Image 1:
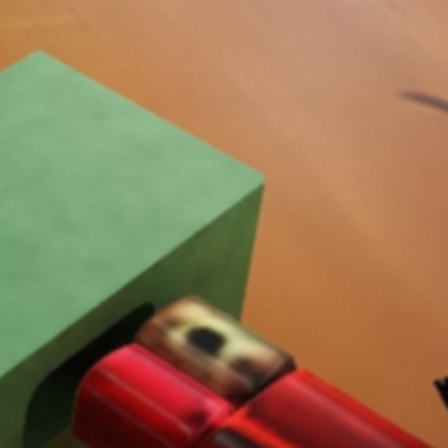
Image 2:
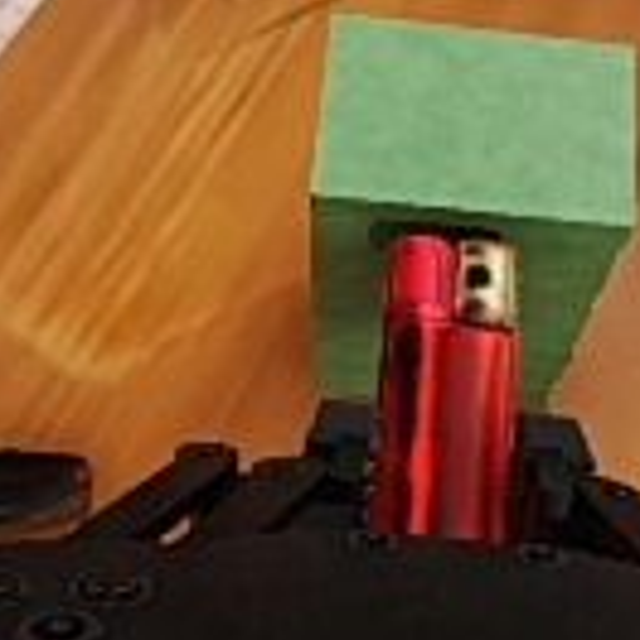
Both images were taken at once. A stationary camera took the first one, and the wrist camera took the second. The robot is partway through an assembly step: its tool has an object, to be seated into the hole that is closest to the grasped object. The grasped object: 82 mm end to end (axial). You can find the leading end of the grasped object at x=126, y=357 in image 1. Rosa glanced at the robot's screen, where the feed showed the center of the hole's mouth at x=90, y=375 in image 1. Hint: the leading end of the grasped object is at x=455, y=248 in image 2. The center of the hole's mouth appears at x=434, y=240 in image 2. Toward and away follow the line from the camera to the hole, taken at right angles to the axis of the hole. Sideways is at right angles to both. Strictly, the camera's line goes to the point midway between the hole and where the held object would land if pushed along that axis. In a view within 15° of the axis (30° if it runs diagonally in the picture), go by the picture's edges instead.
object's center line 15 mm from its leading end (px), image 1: x=234, y=425
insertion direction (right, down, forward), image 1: [-0.82, -0.43, 0.38]
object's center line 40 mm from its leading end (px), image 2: x=438, y=479
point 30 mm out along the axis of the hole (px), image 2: x=423, y=407
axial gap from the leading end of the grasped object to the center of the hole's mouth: 2.2 mm
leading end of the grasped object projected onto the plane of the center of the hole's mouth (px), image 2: x=455, y=236
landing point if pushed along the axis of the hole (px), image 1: x=111, y=347
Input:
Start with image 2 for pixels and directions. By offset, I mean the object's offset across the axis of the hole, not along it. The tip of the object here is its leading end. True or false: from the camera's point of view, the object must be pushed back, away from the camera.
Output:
True
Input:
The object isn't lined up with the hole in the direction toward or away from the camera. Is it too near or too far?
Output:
Too near
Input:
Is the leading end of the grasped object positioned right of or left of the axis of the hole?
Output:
right
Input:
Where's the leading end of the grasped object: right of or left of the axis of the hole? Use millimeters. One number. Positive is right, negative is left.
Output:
3.4
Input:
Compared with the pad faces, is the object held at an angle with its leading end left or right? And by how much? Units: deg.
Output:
0°
